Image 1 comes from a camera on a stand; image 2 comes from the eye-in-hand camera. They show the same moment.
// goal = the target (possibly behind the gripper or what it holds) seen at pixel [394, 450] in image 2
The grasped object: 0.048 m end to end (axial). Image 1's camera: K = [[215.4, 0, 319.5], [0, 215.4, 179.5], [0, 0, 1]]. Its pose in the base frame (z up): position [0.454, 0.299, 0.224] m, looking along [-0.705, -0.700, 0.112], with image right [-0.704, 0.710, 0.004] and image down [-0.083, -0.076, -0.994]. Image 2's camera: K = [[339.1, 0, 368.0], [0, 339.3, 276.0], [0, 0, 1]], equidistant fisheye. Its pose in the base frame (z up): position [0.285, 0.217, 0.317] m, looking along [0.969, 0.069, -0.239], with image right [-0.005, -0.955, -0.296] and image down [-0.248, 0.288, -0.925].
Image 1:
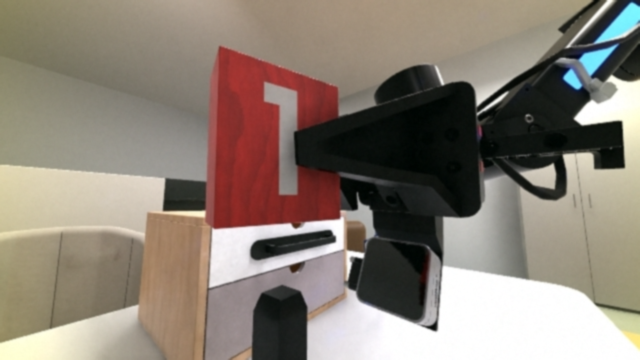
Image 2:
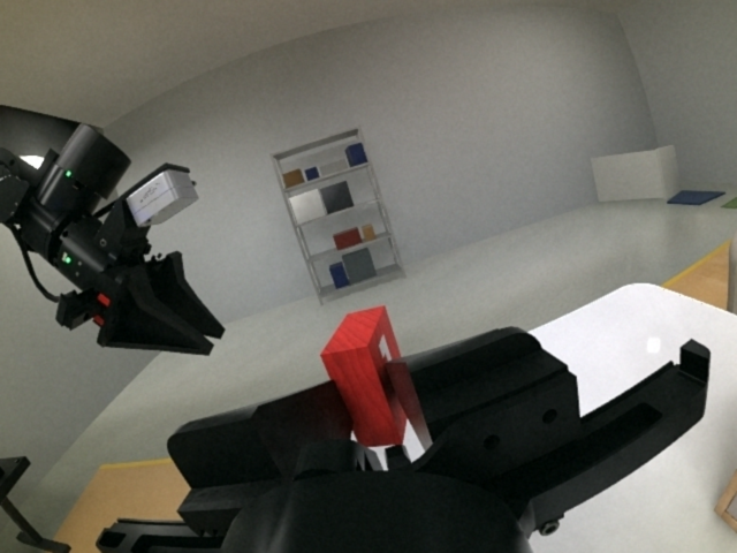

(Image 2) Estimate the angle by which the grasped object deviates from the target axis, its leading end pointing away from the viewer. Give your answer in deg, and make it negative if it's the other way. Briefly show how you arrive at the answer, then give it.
If it were straight, the grasped object would be seen about 53° from end-on
It's seen about 54° from end-on
Its rear end leans 54 - 53 = 1° away from the viewer, so its leading end points toward the viewer
=> -1

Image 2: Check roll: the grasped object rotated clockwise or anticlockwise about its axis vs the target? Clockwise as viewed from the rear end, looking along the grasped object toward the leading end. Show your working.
Across its leading end, its midline runs from (369, 419) to (408, 414)
Matched to the target, that would run from (368, 422) to (408, 411)
So it's rolled about 13° clockwise
=> clockwise

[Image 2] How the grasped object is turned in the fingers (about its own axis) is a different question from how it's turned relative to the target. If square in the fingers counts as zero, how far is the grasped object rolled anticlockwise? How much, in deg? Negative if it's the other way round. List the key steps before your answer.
Across its leading end, its midline runs from (369, 419) to (408, 414)
Square in the fingers, that would run from (368, 423) to (408, 411)
So it's rolled about 14° clockwise
=> -14
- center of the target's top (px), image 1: (280, 291)
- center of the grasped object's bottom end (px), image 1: (276, 221)
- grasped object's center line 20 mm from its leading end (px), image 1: (276, 161)
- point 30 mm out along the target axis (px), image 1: (283, 195)
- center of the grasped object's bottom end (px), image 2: (388, 417)
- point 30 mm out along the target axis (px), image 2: (377, 406)
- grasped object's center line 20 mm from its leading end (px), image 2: (375, 383)
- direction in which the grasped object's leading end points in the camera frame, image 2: [0.30, 0.93, 0.21]
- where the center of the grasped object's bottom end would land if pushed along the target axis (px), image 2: (399, 448)
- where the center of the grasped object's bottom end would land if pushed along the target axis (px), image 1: (274, 289)
